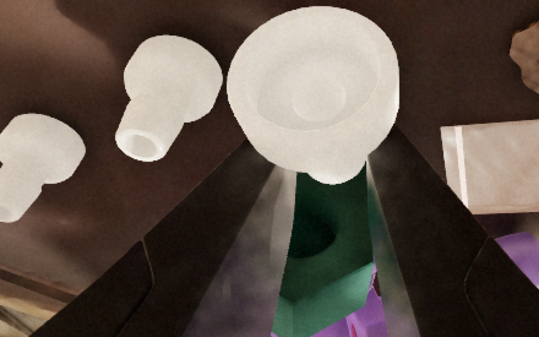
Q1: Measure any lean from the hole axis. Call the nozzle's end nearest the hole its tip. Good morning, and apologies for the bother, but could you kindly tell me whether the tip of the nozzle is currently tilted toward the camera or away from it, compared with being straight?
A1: Away

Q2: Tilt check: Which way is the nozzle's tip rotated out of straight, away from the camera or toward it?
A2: The tip is rotated 14° away from the camera.

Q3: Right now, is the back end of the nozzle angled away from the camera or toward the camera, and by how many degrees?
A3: Toward the camera, 14 degrees

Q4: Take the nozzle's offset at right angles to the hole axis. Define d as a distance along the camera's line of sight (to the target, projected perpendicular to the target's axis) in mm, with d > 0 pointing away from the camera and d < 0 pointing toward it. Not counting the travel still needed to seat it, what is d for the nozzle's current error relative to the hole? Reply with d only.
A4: -6

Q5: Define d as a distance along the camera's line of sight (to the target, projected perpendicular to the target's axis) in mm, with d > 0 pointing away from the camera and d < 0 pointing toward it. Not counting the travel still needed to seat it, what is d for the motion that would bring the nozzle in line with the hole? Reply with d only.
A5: 6

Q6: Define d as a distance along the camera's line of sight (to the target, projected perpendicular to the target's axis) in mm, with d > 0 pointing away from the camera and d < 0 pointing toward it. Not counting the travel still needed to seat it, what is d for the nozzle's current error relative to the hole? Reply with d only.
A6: -6

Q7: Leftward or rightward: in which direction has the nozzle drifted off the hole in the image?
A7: Rightward

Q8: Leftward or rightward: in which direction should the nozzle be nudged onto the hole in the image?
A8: Leftward

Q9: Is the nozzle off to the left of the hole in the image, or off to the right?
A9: It's off to the right.

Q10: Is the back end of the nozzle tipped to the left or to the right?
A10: left

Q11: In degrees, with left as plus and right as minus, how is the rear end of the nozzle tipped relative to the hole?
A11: +10°

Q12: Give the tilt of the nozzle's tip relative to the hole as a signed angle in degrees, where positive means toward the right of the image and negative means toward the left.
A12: +10°
